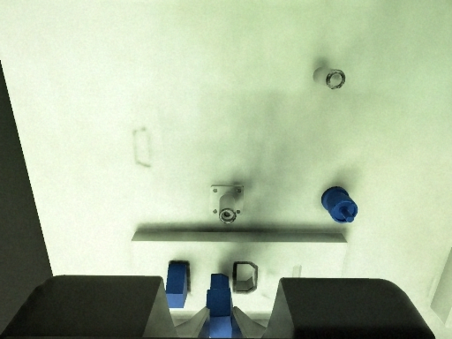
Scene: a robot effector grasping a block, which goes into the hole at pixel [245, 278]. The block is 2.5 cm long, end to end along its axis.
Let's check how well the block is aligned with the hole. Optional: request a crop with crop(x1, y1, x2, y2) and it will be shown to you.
crop(170, 219, 290, 339)
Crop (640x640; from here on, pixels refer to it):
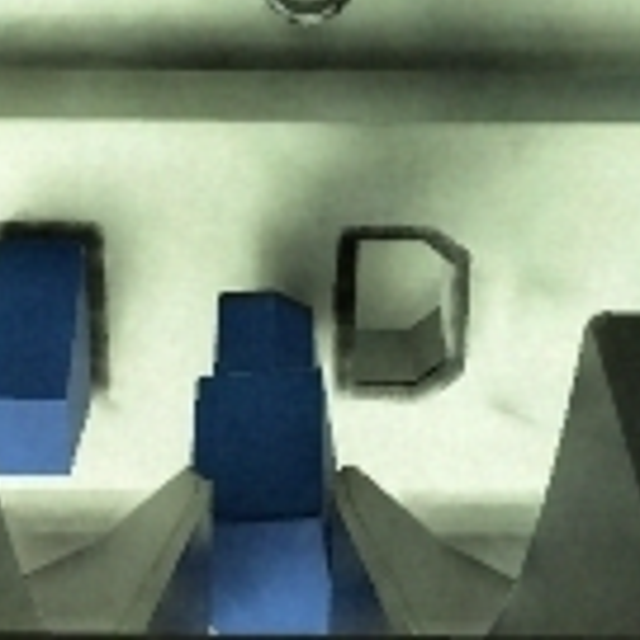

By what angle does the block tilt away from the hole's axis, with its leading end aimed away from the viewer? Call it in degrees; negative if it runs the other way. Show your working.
If it were straight, the block would be seen about 43° from end-on
It's seen about 53° from end-on
Its back end leans 53 - 43 = 10° away from the viewer, so its leading end points toward the viewer
Final answer: -10

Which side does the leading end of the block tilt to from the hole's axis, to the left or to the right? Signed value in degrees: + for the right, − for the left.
+2

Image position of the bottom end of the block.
[273, 349]

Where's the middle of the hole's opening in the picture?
[403, 315]

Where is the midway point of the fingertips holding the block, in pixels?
[265, 504]

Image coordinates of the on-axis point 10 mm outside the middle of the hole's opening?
[411, 386]

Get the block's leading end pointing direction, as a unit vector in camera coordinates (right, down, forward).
[0.00, -0.52, 0.85]

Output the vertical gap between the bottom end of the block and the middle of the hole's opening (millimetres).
4.8 mm

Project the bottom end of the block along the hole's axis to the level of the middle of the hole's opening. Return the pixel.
[273, 315]

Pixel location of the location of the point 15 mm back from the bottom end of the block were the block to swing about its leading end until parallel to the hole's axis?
[274, 465]
